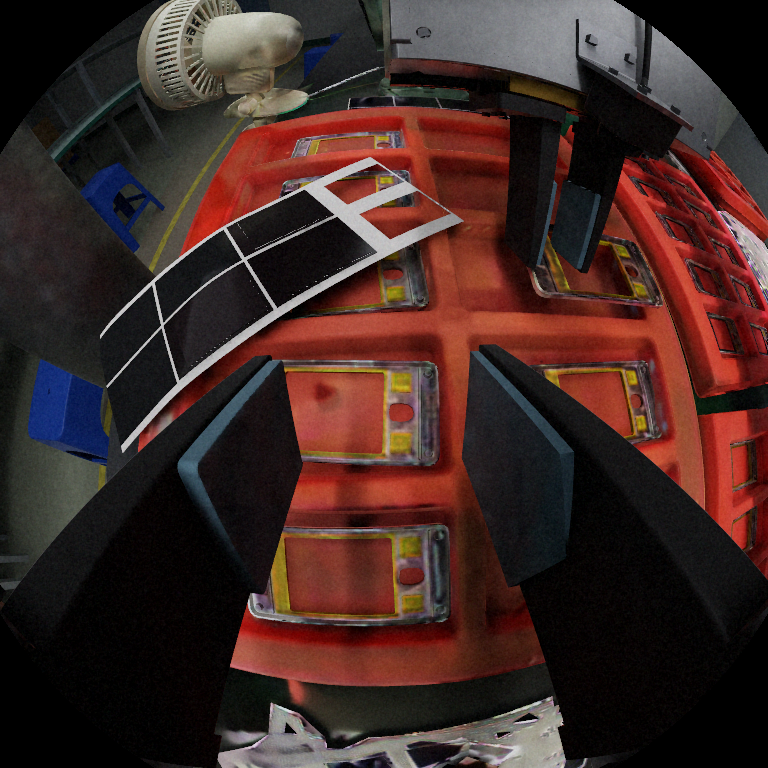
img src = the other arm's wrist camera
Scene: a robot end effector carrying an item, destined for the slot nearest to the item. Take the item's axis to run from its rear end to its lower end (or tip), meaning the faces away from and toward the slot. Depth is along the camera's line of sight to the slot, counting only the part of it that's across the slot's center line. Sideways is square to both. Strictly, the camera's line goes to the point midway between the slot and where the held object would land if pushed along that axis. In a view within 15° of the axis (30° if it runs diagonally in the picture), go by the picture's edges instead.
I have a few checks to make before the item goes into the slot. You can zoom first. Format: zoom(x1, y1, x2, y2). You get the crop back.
zoom(320, 130, 740, 550)
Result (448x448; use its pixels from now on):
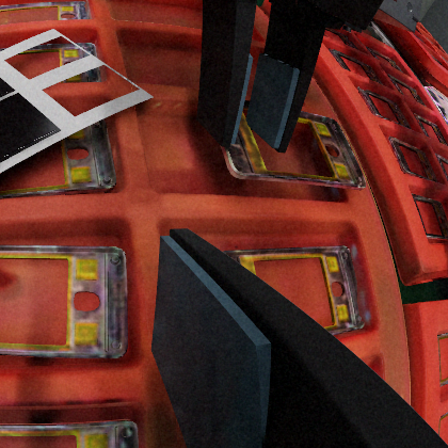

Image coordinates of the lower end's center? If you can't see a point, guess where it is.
[292, 145]

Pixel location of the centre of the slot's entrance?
[252, 146]

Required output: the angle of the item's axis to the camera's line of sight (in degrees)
54°

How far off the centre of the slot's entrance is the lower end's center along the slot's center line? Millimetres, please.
14.8 mm

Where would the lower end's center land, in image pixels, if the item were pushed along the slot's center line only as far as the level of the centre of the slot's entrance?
[279, 161]

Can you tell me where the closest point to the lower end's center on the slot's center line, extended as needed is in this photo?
[264, 129]

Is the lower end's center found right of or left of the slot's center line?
right

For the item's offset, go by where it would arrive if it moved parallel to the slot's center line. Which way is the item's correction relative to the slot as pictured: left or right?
Left

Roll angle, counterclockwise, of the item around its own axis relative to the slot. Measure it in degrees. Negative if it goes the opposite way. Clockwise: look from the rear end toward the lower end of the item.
0
